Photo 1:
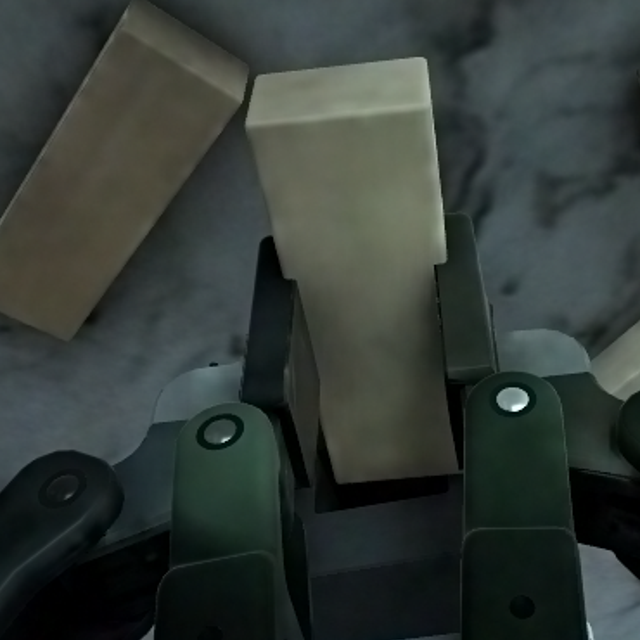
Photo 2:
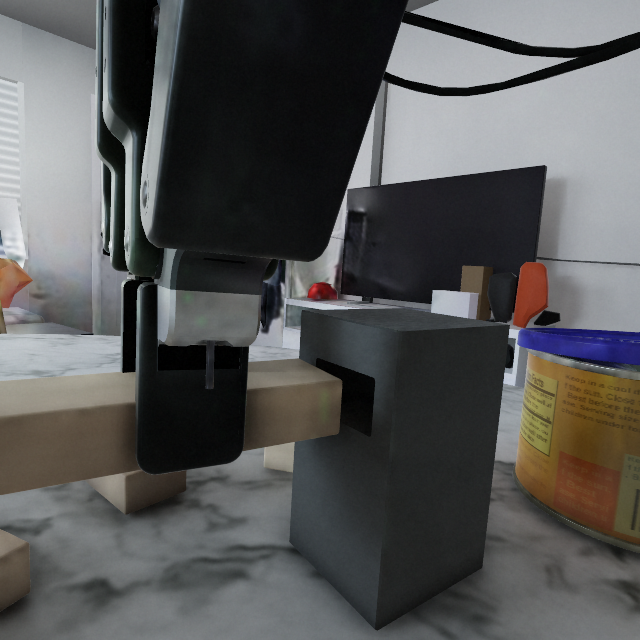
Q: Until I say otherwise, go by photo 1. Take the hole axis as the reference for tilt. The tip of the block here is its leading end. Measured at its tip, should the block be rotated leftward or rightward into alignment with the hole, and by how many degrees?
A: Rightward, 6°
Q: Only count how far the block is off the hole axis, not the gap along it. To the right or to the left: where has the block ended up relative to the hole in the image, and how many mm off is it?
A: To the right, 5.2 mm
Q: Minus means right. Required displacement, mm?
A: 5.2 mm
